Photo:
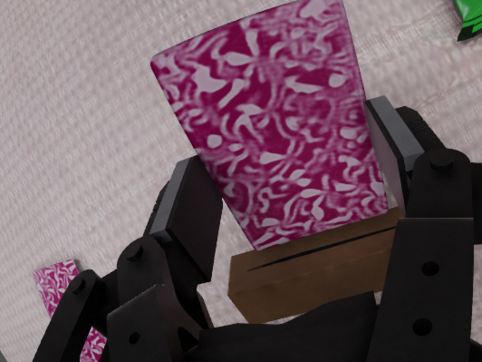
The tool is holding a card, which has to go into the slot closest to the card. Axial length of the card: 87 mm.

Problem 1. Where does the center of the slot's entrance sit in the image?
[327, 246]
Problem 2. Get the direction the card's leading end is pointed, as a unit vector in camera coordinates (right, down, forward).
[0.25, 0.69, 0.68]
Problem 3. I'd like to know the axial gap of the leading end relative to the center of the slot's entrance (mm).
6
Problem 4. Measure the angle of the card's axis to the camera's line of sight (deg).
44
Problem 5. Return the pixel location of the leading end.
[321, 232]
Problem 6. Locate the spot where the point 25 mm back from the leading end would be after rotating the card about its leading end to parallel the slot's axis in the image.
[302, 182]
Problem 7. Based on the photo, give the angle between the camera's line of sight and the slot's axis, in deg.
47
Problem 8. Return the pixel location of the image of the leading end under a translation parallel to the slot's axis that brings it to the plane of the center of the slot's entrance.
[325, 243]
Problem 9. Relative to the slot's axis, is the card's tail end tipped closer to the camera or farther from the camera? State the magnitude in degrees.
6° closer
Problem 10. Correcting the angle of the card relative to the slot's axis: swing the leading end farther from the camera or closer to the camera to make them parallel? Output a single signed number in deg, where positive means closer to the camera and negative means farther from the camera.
6
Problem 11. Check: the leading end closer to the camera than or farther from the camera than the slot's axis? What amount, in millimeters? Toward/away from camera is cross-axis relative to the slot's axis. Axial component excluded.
2 mm farther
